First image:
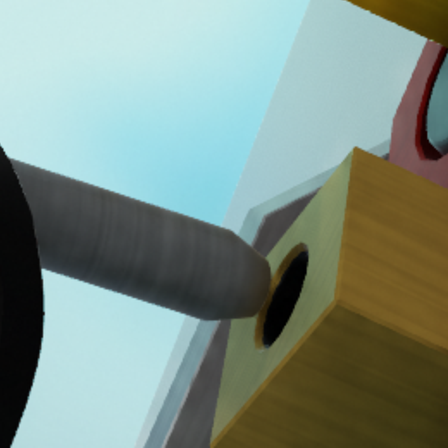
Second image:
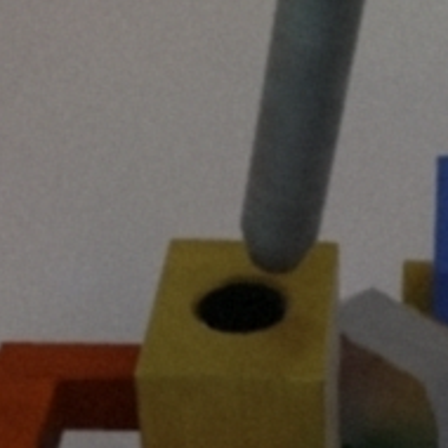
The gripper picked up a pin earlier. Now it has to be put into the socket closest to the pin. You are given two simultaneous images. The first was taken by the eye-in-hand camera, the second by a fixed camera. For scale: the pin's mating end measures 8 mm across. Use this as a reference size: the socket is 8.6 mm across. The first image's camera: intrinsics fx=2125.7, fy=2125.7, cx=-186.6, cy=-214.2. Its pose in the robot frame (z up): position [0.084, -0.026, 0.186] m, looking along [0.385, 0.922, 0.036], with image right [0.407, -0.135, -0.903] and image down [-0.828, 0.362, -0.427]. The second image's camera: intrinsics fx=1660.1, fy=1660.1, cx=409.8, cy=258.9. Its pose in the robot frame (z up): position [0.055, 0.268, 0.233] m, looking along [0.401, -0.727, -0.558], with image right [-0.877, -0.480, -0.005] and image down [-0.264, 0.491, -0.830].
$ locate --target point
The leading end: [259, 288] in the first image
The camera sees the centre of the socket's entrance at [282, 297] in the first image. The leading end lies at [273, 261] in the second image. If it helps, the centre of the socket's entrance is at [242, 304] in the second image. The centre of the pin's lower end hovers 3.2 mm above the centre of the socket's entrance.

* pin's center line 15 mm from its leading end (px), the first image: [98, 236]
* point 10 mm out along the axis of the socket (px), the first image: [178, 248]
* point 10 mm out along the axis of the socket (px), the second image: [236, 220]
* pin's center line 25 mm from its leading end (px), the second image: [313, 39]
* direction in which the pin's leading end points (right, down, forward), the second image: [-0.19, 0.83, 0.53]
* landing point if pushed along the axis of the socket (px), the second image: [275, 287]
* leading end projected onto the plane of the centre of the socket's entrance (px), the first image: [293, 305]

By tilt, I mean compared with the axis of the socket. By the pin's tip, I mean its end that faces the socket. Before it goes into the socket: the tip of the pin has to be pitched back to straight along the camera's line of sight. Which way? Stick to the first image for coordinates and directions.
Toward the lens

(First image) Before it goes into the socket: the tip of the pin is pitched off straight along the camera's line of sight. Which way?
Away from the lens

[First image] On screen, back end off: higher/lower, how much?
Lower, 7°

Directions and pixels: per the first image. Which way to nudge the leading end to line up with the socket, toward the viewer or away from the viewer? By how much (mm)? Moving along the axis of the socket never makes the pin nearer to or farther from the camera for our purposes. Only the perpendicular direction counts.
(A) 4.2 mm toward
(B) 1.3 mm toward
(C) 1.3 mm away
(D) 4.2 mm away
D

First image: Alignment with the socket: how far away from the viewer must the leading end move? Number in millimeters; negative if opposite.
4.2

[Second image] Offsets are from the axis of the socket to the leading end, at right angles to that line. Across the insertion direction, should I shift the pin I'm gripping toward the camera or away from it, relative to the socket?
I should shift it toward the camera.

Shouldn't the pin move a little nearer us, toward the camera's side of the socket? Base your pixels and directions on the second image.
Yes
